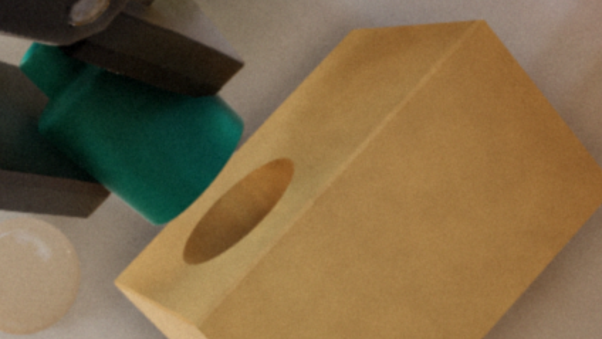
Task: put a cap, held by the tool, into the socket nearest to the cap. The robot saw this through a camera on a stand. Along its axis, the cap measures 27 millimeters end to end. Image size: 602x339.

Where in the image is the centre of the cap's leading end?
[200, 172]

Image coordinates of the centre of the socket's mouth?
[238, 210]

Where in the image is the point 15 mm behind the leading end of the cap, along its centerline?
[116, 98]

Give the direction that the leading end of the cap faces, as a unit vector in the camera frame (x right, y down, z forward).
[0.73, 0.62, 0.27]

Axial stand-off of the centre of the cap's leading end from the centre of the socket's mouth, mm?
9.7 mm

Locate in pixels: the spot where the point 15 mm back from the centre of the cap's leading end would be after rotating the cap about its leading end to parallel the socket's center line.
[124, 90]

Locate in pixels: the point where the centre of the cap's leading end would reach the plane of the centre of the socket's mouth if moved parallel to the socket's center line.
[246, 223]

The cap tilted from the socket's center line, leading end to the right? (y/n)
Yes

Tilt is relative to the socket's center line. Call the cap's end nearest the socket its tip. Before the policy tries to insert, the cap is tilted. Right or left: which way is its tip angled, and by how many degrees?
Right, 5 degrees

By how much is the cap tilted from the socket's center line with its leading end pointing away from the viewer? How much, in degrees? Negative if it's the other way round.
-1

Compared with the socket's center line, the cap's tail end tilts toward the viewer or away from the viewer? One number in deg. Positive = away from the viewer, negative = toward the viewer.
1

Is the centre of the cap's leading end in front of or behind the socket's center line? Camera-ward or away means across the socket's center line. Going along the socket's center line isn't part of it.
In front

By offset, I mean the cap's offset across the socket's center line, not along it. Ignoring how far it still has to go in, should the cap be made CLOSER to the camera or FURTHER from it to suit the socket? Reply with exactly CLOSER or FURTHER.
FURTHER

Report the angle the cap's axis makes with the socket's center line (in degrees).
6
